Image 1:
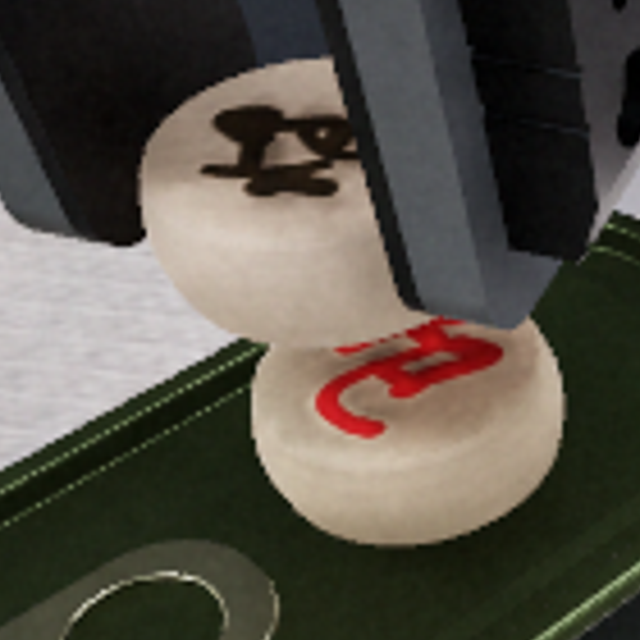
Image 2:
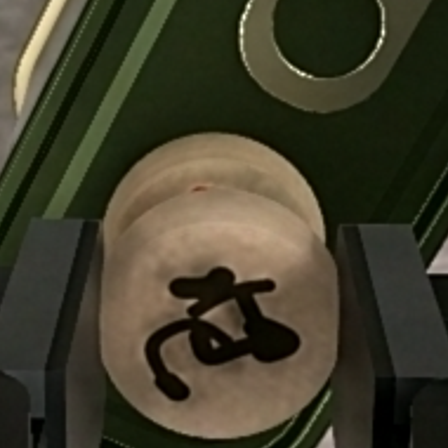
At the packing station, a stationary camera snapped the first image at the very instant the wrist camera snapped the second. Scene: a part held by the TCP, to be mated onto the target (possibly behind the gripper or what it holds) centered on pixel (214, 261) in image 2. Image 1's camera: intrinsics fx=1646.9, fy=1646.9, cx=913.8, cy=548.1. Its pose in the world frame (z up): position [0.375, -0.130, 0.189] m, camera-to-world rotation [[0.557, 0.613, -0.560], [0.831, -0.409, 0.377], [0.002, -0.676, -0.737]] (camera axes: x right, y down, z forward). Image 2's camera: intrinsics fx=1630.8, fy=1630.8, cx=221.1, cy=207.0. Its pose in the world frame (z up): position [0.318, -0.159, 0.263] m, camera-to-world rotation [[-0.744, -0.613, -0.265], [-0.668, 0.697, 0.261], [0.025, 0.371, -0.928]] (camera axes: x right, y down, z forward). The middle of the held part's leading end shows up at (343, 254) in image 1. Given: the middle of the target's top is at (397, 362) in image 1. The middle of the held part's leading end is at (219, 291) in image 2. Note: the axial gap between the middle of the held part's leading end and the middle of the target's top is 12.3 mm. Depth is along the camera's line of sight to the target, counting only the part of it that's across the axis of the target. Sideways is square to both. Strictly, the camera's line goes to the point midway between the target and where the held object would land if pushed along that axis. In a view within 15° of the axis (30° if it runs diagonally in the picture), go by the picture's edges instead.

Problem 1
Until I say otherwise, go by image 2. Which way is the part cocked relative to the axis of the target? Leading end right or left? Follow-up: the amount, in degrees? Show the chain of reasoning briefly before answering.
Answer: Leading end at (219, 291)
10 mm back along its center line: (219, 337)
If it were straight, that would be at (221, 335)
The difference has a component of 2.6 px left
At about 10.45 px/mm, that's 2.6 / 10.45 = 0.2 mm
Its back end leans asin(0.2 / 10) = 1° that way, so its leading end points right
Final answer: Right, 1°
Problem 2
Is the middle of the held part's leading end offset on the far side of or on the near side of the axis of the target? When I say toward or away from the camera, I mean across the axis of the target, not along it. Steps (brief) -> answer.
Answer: Image 2: leading end at (219, 291), target at (214, 261)
Image 1: leading end at (343, 254), target at (397, 362)
Let g be the gap along the axis, d the offset away from image 2's camera, and s the offset to the right in image 2
s ≈ 0.4 mm
In image 2 it looks 3.0 mm out along the axis: 0.4 g + 0.92 d = 3.0
In image 1 it looks 8.6 mm out along the axis: 0.78 g + 0.52 d + 0.35 s = 8.6
Solving: g = 12.2 mm, d = -2.0 mm
Final answer: Near side
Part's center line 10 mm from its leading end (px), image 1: (311, 138)
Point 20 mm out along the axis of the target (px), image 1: (333, 151)
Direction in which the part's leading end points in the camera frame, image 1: [-0.03, 0.68, 0.73]
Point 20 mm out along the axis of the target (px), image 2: (218, 344)
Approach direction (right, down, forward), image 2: [-0.03, -0.37, 0.93]
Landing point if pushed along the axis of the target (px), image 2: (216, 244)
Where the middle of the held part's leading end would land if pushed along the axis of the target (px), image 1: (382, 378)
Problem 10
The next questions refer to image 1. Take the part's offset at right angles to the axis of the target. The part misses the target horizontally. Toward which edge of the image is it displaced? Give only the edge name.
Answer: left
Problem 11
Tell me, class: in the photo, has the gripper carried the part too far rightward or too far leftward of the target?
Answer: It has carried it too far leftward.
